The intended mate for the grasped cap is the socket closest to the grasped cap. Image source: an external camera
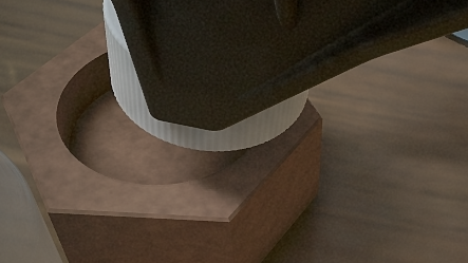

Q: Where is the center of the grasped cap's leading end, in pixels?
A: (213, 78)
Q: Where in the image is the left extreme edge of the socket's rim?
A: (56, 116)
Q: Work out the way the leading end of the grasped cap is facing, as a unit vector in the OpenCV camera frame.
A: [-0.22, 0.58, 0.78]
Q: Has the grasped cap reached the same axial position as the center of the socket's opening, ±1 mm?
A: no
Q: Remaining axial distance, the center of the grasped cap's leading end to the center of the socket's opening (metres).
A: 0.014 m
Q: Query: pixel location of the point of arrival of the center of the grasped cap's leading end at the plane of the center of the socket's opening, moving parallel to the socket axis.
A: (217, 126)
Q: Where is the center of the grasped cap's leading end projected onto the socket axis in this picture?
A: (156, 57)
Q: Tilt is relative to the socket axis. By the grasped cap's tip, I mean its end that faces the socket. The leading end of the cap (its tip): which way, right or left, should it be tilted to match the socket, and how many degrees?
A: Right, 5.1°
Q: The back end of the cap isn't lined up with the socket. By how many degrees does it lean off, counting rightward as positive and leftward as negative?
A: +5.1°
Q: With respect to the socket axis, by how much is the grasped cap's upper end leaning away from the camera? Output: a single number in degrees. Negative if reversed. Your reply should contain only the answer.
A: -2.4
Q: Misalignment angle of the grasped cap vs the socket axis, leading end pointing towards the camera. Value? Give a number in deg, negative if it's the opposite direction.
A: -2.4
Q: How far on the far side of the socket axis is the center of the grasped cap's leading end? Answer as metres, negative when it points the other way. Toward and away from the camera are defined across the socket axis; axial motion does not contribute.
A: -0.007
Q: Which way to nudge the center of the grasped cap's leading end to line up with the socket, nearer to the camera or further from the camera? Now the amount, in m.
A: 0.007 m further
